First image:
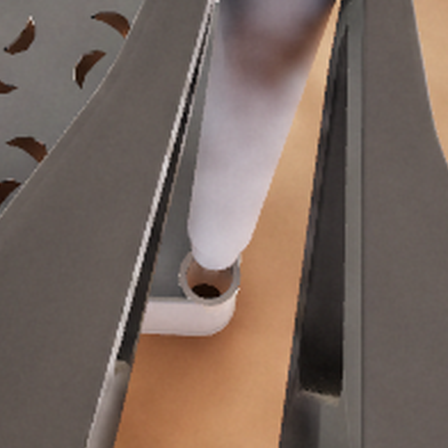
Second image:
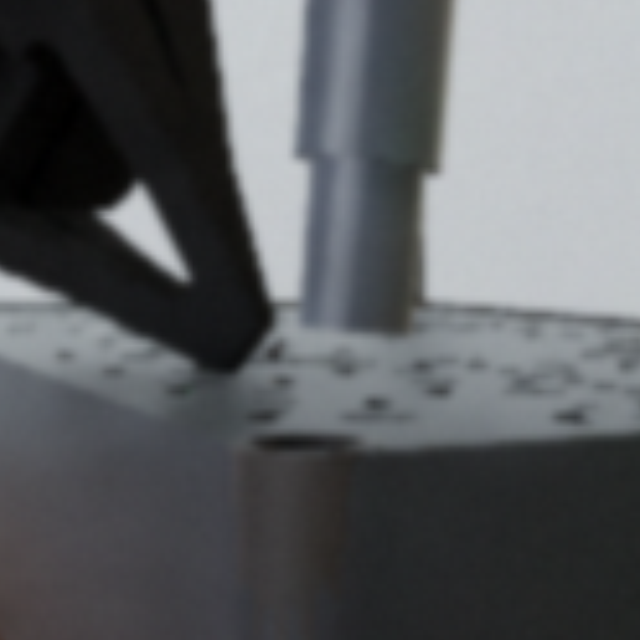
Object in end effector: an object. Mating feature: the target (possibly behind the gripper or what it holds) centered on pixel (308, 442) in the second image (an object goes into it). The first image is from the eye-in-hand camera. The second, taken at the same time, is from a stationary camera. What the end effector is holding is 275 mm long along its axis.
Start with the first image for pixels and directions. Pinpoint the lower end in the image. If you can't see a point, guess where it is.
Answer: [215, 246]

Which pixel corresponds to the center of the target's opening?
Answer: [209, 274]

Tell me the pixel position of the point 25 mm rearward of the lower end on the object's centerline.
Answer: [222, 218]

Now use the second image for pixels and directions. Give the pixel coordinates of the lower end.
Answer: [355, 330]

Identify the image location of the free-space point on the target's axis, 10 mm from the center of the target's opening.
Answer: [306, 352]

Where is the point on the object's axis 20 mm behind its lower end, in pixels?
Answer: [369, 146]

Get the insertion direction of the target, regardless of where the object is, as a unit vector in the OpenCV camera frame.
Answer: [-0.02, 0.98, 0.18]

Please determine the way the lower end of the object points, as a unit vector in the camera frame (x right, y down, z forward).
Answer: [-0.10, 0.98, 0.15]

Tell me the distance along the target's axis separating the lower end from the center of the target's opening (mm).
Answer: 12.4

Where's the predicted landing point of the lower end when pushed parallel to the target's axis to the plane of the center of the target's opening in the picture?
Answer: [355, 440]

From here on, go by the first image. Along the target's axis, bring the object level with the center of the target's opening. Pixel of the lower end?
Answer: [213, 254]

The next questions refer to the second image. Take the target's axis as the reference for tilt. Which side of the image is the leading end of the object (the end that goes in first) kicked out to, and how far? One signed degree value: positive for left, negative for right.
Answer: 5°

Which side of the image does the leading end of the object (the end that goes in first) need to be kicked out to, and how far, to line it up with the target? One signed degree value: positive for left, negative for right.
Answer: -5°

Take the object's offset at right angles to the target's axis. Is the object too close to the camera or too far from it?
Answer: Too far

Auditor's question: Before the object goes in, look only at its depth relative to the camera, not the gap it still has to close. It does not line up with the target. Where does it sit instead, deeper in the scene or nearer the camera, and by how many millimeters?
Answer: Deeper in the scene, 1.5 mm
